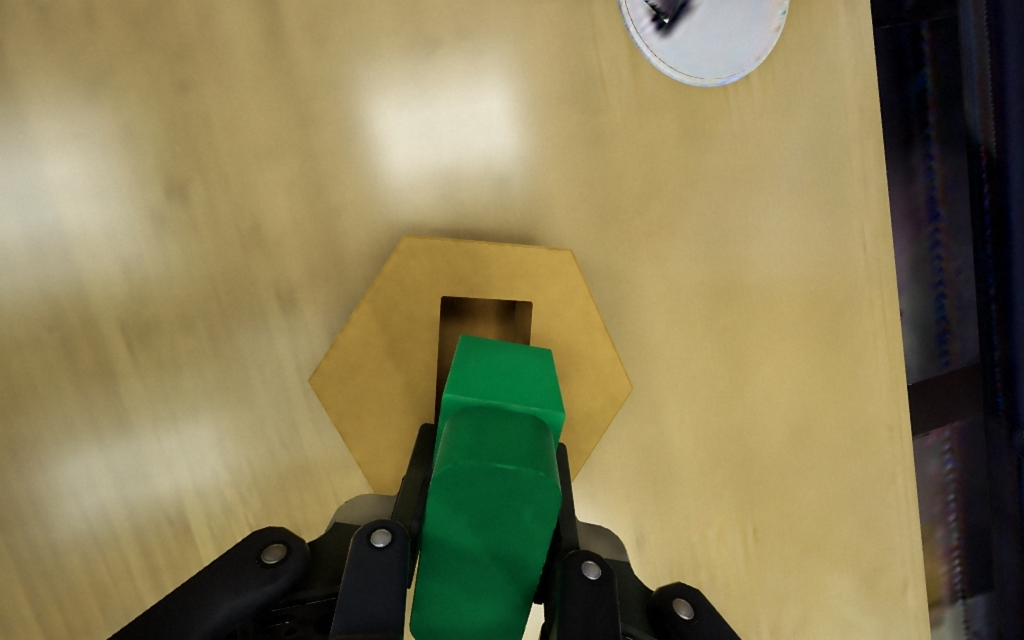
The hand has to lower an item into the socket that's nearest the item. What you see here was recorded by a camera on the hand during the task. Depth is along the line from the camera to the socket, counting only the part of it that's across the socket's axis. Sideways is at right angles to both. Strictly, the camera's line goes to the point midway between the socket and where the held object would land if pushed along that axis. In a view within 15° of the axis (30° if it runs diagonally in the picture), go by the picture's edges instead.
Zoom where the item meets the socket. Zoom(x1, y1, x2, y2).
zoom(220, 110, 730, 620)
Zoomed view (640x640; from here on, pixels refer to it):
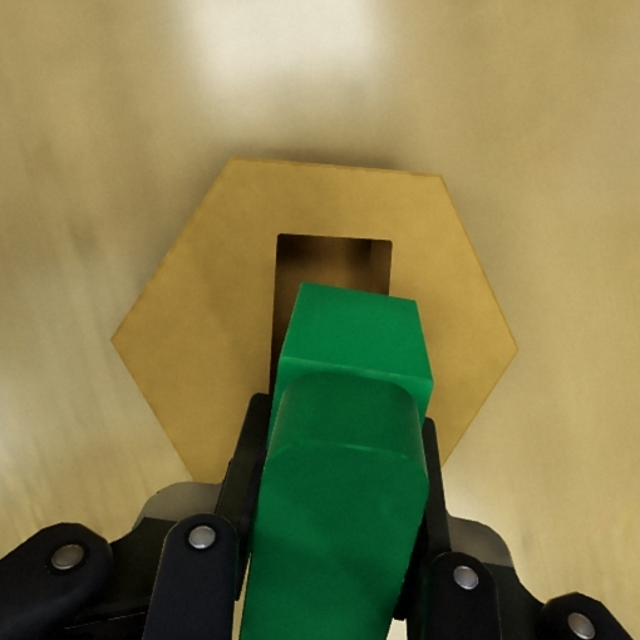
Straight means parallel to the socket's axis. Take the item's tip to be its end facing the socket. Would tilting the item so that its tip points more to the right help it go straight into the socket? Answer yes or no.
no
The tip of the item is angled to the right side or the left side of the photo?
It is angled to the right side.
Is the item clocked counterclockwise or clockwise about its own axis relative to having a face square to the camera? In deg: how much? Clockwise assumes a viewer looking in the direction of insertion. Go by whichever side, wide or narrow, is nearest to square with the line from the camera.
6° clockwise
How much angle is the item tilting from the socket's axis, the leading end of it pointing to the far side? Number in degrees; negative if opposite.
-11
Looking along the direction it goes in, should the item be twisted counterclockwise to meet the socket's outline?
Yes.
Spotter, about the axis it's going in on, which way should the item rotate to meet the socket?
Counterclockwise
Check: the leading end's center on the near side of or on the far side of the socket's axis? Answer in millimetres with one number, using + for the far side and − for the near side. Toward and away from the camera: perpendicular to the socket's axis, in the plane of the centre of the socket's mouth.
9
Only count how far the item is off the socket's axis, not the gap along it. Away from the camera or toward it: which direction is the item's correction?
Toward the camera.
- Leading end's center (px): (340, 390)
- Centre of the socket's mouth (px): (329, 345)
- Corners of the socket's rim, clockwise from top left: (277, 233), (392, 240), (377, 449), (265, 450)
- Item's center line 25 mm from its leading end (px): (335, 451)
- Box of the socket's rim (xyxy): [265, 233, 392, 450]
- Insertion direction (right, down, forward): [-0.18, -0.10, 0.98]
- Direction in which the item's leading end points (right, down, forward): [0.00, -0.36, 0.93]
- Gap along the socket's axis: 14 mm
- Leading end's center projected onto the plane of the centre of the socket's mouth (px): (334, 375)
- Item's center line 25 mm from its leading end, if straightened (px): (353, 425)
